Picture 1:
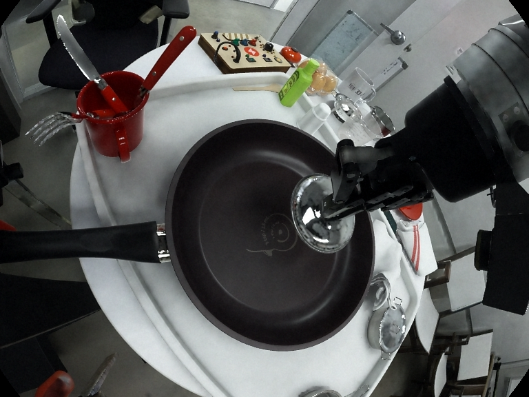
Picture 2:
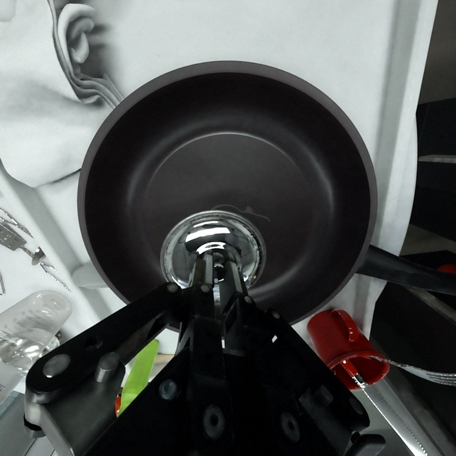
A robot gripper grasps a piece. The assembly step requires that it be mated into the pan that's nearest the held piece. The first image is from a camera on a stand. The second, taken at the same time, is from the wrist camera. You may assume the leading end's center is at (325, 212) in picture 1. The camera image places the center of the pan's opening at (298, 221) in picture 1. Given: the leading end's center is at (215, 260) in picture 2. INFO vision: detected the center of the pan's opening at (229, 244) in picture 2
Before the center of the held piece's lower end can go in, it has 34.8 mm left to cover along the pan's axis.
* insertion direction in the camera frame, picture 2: [-0.01, -0.40, 0.92]
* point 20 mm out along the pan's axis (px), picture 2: (230, 254)
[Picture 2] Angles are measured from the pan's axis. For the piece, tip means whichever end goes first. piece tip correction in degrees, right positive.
6.0
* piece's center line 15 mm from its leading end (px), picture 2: (216, 269)
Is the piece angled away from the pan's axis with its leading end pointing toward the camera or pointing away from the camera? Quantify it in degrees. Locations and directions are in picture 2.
4.2 degrees away
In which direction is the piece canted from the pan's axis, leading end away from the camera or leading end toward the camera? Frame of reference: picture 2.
away
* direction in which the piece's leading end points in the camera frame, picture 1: [-0.38, 0.27, 0.88]
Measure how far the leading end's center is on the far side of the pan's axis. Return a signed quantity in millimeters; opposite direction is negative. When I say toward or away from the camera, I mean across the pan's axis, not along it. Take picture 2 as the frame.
-2.9
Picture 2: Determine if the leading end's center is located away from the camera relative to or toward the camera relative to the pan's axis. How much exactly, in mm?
2.9 mm toward
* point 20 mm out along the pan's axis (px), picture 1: (308, 216)
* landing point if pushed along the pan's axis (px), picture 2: (216, 242)
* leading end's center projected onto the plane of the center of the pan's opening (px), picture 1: (307, 220)
